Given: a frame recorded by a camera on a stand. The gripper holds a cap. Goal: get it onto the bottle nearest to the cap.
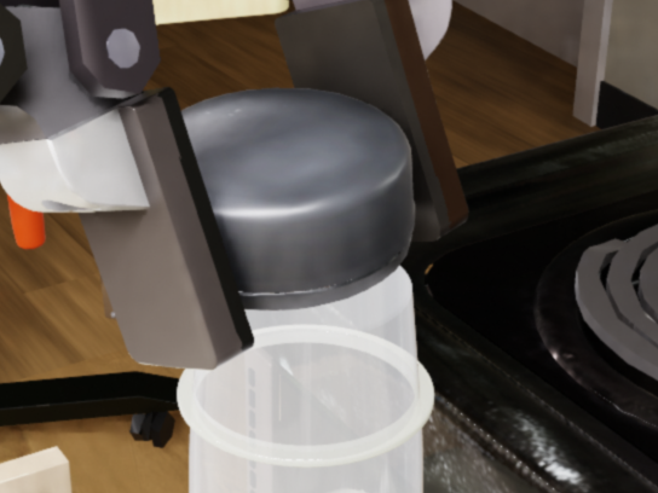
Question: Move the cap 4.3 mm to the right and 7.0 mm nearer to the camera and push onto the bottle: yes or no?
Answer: No. Swing the cap's rear end 4 deg further from the camera, pivoting on its lower end. Then make that move, and push it straight on.
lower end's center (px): [276, 238]
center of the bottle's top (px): [305, 283]
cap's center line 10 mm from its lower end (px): [274, 178]
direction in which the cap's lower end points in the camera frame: [0.07, 0.81, 0.59]
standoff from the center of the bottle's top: 3.9 mm
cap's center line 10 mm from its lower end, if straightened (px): [275, 176]
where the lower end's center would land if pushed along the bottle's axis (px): [276, 261]
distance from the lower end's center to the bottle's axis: 8.2 mm
